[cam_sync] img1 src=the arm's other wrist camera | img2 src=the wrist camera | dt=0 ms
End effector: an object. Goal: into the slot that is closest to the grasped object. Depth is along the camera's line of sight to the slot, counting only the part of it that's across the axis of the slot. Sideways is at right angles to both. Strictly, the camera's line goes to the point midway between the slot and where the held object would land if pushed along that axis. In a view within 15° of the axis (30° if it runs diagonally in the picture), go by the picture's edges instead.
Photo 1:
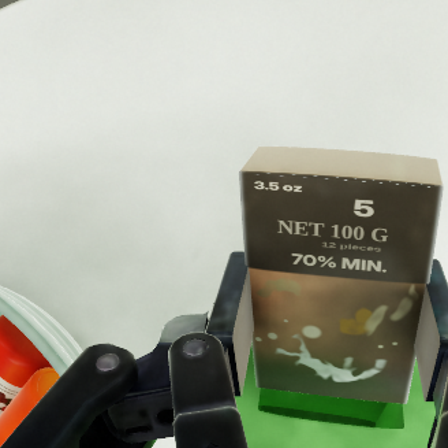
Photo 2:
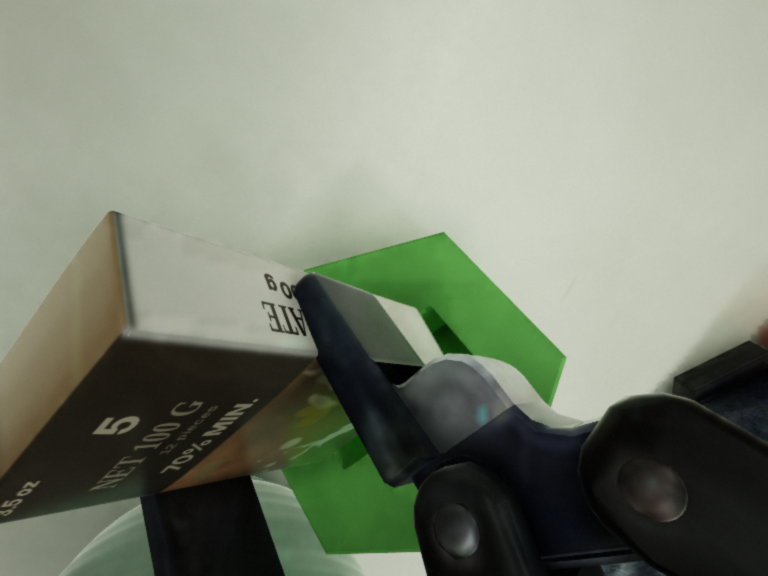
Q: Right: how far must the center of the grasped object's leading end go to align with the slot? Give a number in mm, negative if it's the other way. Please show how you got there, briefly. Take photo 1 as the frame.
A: Leading end at [334, 375], slot at [333, 395]
Gap along the axis ≈ 8.9 mm
Pushed straight in, it lands at [328, 390]
Its miss has a component of 6.9 px left
Scale that way ≈ 2.88 px/mm
Offset = 6.9 / 2.88 = 2.4 mm
So: +2.4

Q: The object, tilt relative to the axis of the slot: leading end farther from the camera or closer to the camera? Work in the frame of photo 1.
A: closer

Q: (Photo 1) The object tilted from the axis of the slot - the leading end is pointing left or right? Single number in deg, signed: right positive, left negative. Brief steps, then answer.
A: Leading end at [334, 375]
50 mm back along its center line: [340, 244]
If it were straight, that would be at [378, 265]
The difference has a component of 43.4 px left
At about 3.73 px/mm, that's 43.4 / 3.73 = 11.6 mm
Its rear end leans asin(11.6 / 50) = 13° that way, so its leading end points right
So: +13

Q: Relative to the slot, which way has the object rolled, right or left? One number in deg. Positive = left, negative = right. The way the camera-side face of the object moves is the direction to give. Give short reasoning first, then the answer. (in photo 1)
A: Across its leading end, its midline runs from [262, 367] to [407, 382]
Matched to the slot, that would run from [260, 373] to [406, 376]
So it's rolled about 8° left
So: +8

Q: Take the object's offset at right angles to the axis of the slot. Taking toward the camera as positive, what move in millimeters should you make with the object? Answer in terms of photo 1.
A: 1.1 mm

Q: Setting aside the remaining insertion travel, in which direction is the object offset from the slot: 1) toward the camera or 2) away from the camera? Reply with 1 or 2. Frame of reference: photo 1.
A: 2

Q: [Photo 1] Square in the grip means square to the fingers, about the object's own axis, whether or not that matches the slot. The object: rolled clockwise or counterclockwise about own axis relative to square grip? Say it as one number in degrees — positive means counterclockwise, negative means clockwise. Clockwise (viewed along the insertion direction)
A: -7
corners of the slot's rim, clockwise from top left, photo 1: [264, 358], [400, 378], [404, 431], [257, 412]
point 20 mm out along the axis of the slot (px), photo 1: [348, 360]
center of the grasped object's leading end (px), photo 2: [367, 385]
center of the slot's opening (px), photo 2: [387, 386]
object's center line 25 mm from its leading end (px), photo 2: [301, 383]
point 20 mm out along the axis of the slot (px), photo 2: [359, 385]
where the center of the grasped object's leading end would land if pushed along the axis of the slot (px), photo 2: [378, 385]
